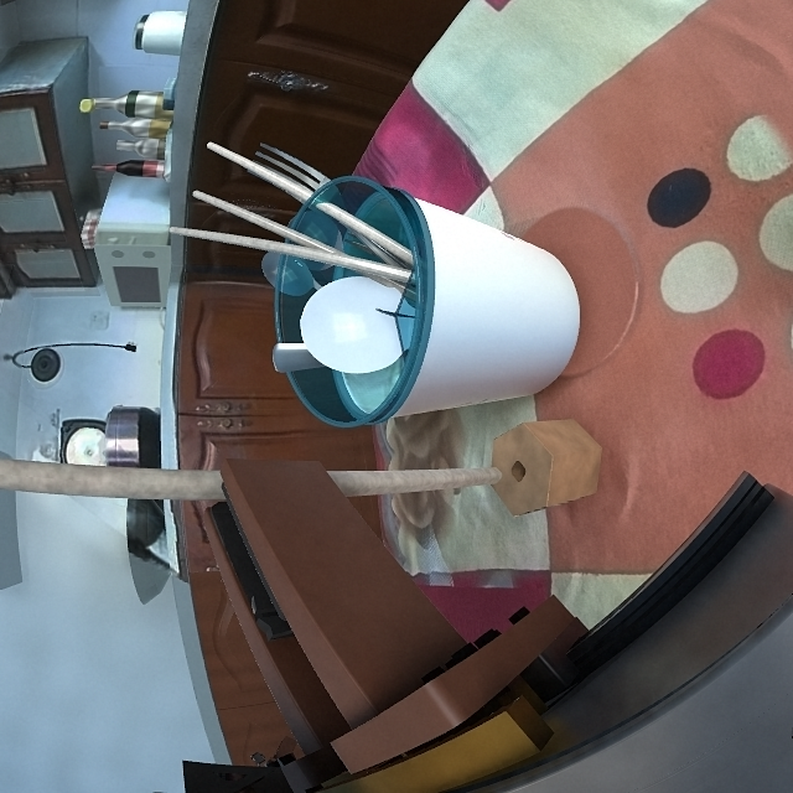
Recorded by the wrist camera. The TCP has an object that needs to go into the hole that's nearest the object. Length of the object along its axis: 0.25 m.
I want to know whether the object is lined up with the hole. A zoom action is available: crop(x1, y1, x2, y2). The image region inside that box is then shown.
crop(410, 390, 560, 540)
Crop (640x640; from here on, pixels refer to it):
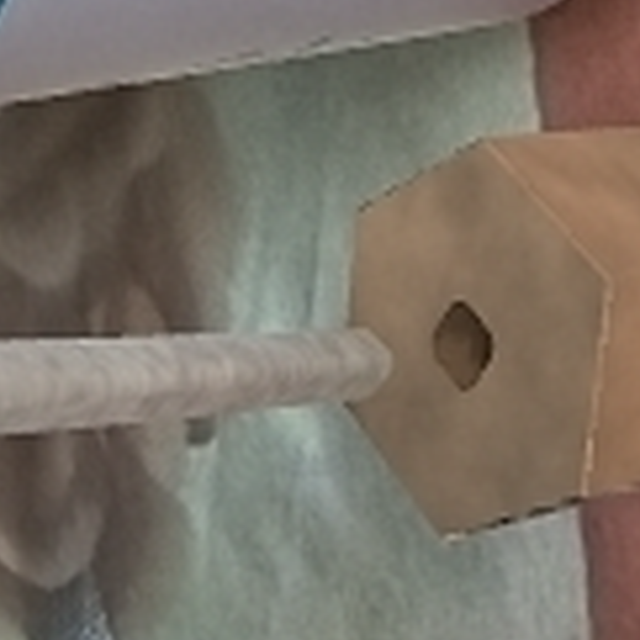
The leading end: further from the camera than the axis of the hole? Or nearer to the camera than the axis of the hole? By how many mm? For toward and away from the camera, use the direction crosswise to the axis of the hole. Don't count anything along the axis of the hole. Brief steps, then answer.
Leading end at (365, 362), hole at (462, 345)
Gap along the axis ≈ 21.4 mm
Pushed straight in, it lands at (499, 341)
Its miss has a component of 37.1 px nearer to the camera
Scale that way ≈ 5.76 px/mm
Offset = 37.1 / 5.76 = 6.4 mm
Answer: Nearer, 6.4 mm
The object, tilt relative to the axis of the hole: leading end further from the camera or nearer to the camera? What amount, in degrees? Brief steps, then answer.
If it were straight, the object would be seen about 49° from end-on
It's seen about 28° from end-on
Its tail end leans 49 - 28 = 21° nearer to the camera, so its leading end points further from the camera
Answer: Further, 21°
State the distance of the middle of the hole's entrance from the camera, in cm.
21.7 cm
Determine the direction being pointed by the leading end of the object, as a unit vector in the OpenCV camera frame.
[0.67, 0.12, 0.73]
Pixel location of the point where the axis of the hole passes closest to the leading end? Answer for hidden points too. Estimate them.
(329, 366)
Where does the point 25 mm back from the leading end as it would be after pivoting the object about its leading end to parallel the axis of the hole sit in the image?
(183, 390)
